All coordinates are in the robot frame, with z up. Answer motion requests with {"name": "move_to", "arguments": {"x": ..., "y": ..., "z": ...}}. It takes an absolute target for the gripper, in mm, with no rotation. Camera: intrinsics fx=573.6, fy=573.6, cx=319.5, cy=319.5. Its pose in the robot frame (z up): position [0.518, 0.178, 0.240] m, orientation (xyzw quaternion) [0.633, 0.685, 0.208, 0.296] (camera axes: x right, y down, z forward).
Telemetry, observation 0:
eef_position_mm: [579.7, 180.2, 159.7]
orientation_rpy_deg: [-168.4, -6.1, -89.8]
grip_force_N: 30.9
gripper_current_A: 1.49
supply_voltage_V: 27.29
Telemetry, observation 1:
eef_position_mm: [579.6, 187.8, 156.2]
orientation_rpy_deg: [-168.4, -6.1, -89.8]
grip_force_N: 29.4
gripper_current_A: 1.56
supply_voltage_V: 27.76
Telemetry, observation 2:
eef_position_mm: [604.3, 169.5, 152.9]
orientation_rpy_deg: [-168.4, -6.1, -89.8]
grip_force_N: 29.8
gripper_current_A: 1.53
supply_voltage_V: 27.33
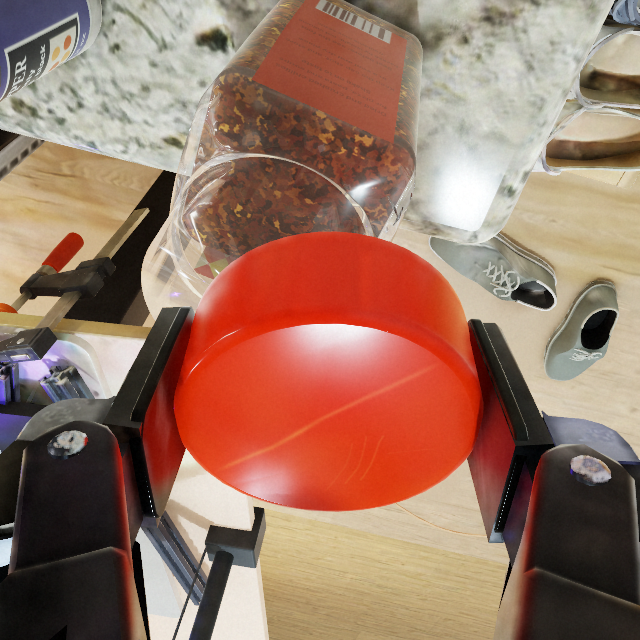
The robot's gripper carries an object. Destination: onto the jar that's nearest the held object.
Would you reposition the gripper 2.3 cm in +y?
{"name": "move_to", "arguments": {"x": 604.3, "y": 192.5, "z": 152.9}}

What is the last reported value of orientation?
[-168.4, -6.1, -89.8]

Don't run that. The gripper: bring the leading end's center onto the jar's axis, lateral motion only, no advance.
{"name": "move_to", "arguments": {"x": 605.5, "y": 150.0, "z": 152.9}}

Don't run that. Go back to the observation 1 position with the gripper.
{"name": "move_to", "arguments": {"x": 579.6, "y": 187.8, "z": 156.2}}
